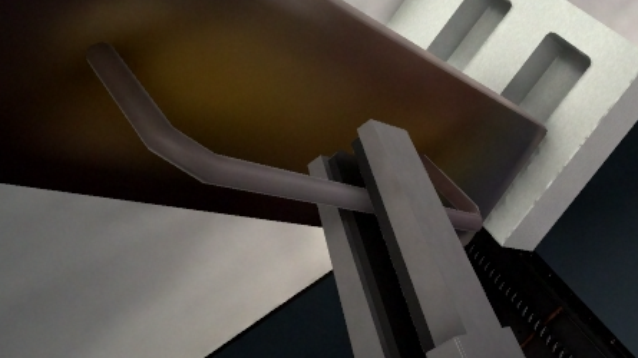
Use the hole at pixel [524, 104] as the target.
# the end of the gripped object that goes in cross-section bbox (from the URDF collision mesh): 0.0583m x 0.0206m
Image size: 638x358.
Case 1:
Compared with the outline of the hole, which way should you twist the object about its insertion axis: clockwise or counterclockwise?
Twist it clockwise.

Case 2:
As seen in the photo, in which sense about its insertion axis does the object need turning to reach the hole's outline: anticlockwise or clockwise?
clockwise

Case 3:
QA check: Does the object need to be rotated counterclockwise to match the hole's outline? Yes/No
No

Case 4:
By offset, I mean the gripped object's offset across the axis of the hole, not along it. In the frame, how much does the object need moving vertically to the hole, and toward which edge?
32 mm, toward the top edge

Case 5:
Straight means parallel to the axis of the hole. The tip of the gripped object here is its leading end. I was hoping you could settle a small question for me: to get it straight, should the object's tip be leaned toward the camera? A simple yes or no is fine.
Yes
